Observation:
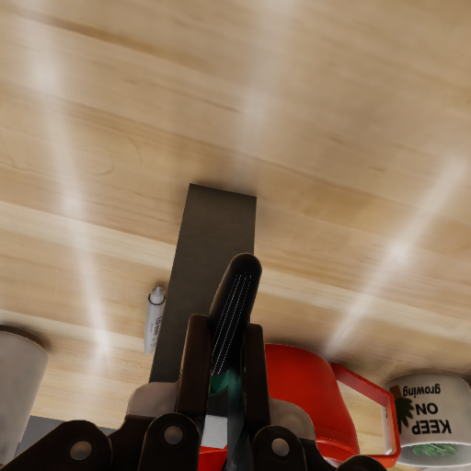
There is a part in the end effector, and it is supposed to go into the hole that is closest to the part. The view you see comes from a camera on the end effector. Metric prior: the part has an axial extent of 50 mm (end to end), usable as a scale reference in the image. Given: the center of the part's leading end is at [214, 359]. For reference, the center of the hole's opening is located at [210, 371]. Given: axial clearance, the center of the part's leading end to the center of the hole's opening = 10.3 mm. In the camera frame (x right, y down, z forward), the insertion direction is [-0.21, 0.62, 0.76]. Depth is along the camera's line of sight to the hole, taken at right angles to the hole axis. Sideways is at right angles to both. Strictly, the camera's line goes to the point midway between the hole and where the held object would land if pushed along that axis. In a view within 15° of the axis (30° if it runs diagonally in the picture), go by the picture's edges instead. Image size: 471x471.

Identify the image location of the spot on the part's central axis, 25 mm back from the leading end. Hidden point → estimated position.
[229, 316]

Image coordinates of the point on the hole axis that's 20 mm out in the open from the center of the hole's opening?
[220, 348]

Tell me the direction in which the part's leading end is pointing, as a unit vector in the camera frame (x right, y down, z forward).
[-0.21, 0.72, 0.67]

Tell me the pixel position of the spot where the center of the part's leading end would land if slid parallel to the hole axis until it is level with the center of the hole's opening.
[209, 371]

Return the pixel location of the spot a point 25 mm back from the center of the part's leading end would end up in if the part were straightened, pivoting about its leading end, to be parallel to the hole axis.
[228, 325]

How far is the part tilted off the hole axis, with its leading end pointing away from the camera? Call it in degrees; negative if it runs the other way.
-7.2
